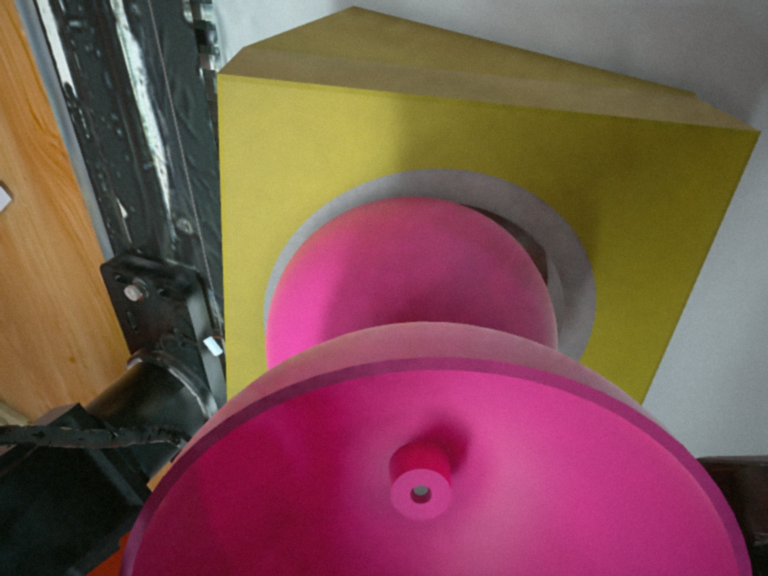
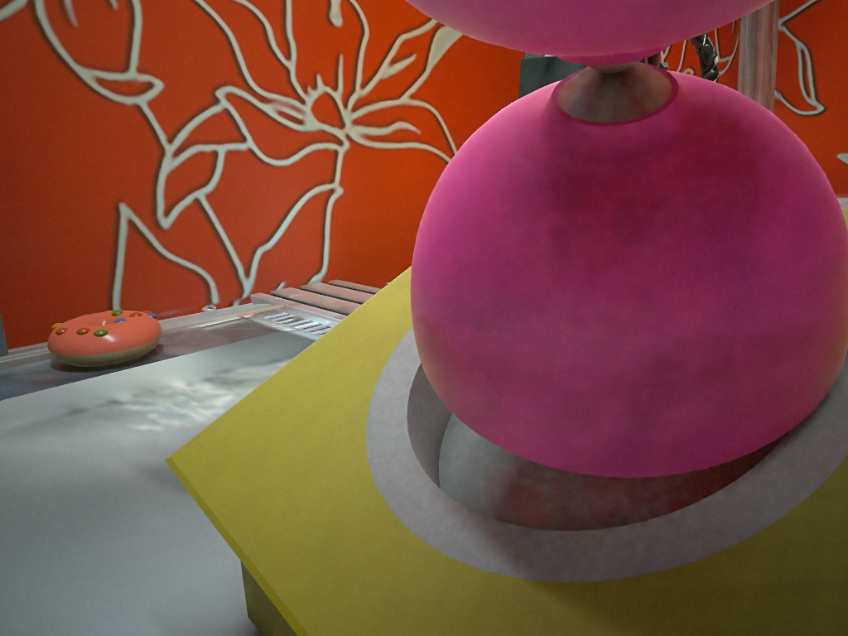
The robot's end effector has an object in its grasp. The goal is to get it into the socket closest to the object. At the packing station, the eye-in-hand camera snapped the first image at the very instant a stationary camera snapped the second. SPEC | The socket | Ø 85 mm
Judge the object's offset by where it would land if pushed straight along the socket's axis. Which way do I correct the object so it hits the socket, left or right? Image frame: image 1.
right
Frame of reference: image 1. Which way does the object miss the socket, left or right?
left
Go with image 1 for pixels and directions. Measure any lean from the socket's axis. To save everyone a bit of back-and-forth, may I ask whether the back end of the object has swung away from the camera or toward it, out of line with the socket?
Toward
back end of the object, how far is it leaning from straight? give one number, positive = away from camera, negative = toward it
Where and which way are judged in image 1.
-13°
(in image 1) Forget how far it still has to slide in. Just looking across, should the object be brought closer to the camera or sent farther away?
farther away
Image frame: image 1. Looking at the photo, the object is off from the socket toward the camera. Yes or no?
Yes
